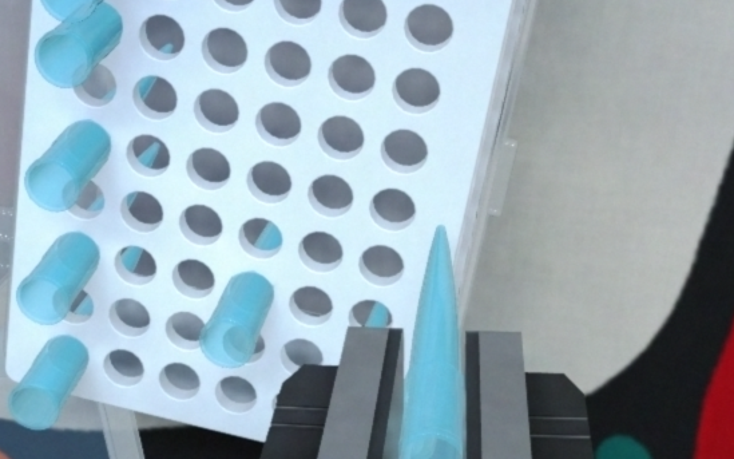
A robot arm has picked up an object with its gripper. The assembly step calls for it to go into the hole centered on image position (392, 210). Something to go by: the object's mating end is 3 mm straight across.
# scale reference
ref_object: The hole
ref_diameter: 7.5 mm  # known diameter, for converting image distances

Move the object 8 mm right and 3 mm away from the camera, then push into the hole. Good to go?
Not yet. That move goes the wrong way. Swing the object's tail end 5 degrees left, pivoting on its leading end. Move the object 8 mm left and 3 mm away from the camera. Then guide it straight in.
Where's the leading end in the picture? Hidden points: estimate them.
(440, 228)
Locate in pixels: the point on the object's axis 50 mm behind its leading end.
(434, 380)
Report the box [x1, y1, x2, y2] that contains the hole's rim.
[369, 189, 414, 231]
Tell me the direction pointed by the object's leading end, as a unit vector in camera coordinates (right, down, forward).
[0.12, -0.45, 0.89]
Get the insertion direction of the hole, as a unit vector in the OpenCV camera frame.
[0.21, -0.44, 0.87]
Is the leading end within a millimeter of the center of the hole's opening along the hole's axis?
No
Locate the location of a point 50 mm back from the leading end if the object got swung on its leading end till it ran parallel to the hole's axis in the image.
(398, 377)
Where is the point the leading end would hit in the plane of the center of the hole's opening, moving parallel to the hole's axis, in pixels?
(445, 211)
